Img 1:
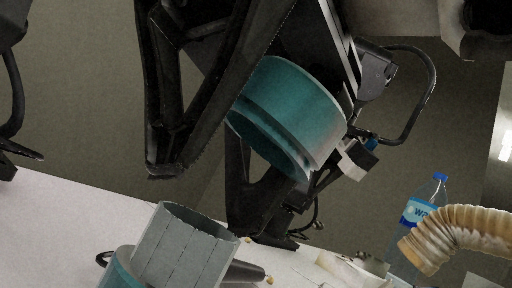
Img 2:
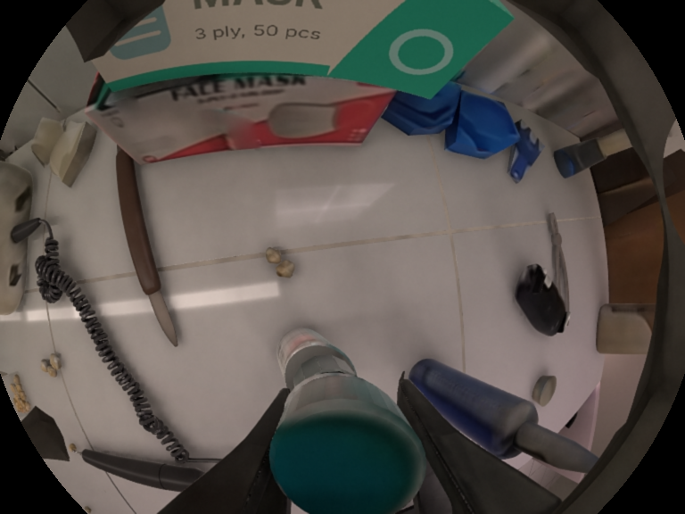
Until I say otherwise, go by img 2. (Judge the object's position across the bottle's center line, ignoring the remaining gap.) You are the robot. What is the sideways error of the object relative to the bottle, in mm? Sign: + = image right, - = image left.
-1.4 mm
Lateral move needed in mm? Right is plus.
1.4 mm
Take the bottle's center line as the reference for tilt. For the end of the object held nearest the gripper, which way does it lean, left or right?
left
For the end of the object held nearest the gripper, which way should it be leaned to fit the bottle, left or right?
right
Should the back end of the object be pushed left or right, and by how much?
Right, 12°
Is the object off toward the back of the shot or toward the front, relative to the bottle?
Toward the front
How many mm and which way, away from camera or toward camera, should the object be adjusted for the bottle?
5.6 mm away from the camera.
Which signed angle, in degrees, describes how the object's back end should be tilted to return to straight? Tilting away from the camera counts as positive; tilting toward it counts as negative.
+11°
